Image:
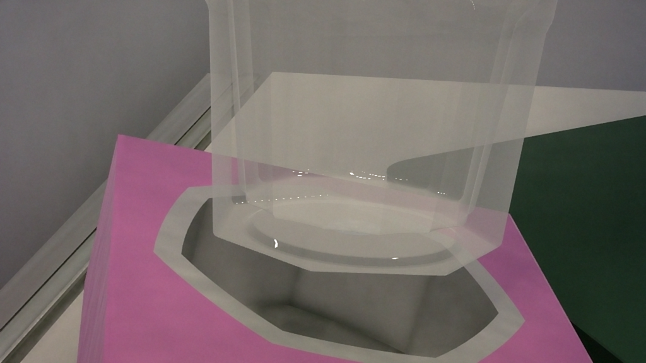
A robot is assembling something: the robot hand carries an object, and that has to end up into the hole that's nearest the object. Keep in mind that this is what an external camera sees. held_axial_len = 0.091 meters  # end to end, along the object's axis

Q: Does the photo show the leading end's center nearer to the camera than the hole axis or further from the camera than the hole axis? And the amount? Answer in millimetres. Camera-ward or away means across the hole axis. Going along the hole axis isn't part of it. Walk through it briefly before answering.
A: Leading end at (353, 233), hole at (339, 266)
Gap along the axis ≈ 8.9 mm
Pushed straight in, it lands at (343, 266)
Its miss has a component of 0.8 px further from the camera
Scale that way ≈ 1.85 px/mm
Offset = 0.8 / 1.85 = 0.4 mm
So: 0.4 mm further
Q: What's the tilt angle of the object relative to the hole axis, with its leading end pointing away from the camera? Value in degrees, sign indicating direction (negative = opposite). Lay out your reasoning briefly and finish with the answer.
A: If it were straight, the object would be seen about 66° from end-on
It's seen about 74° from end-on
Its tail end leans 74 - 66 = 8° further from the camera, so its leading end points nearer to the camera
So: -8
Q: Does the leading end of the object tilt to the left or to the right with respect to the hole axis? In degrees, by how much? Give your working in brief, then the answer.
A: Leading end at (353, 233)
50 mm back along its center line: (374, 14)
If it were straight, that would be at (417, 28)
The difference has a component of 45.3 px to the left
At about 4.63 px/mm, that's 45.3 / 4.63 = 9.8 mm
Its tail end leans asin(9.8 / 50) = 11° that way, so its leading end points to the right
So: 11° right
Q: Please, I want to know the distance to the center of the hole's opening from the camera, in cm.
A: 30.6 cm
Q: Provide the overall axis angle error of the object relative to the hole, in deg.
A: 13
